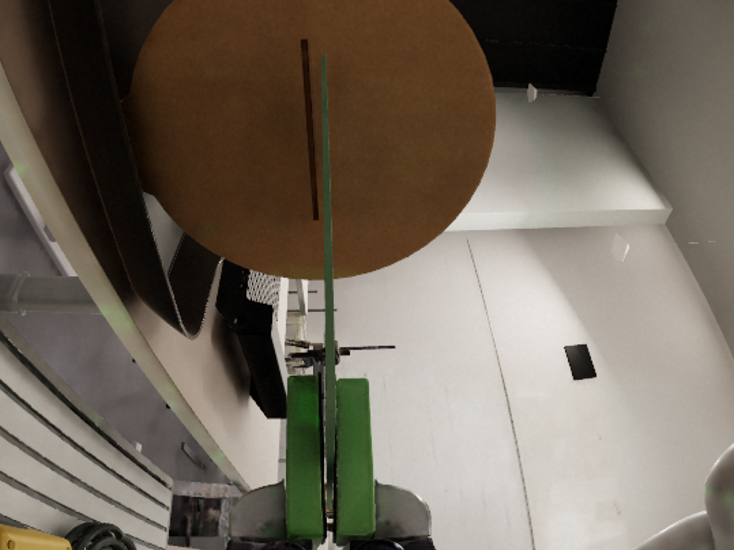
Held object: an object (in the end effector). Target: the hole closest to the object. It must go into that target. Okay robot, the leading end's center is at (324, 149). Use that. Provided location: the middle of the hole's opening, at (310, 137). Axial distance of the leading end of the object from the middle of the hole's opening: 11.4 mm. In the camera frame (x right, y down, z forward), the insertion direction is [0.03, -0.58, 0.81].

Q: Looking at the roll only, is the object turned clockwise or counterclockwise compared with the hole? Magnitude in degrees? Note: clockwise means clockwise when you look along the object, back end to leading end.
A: clockwise, 2°

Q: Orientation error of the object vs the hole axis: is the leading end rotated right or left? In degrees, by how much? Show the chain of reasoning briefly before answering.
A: Leading end at (324, 149)
50 mm back along its center line: (326, 246)
If it were straight, that would be at (323, 224)
The difference has a component of 4.3 px right
At about 3.33 px/mm, that's 4.3 / 3.33 = 1.3 mm
Its back end leans asin(1.3 / 50) = 1° that way, so its leading end points left
So: left, 1°

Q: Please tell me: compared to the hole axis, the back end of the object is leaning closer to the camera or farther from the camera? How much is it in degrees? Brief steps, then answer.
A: If it were straight, the object would be seen about 26° from end-on
It's seen about 36° from end-on
Its back end leans 36 - 26 = 10° farther from the camera, so its leading end points closer to the camera
So: farther, 10°

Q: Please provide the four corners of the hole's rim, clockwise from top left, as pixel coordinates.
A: (300, 39), (307, 38), (318, 220), (313, 220)

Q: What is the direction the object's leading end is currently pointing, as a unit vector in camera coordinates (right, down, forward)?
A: [0.01, -0.72, 0.70]

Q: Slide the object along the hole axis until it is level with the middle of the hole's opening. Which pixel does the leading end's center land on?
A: (325, 137)
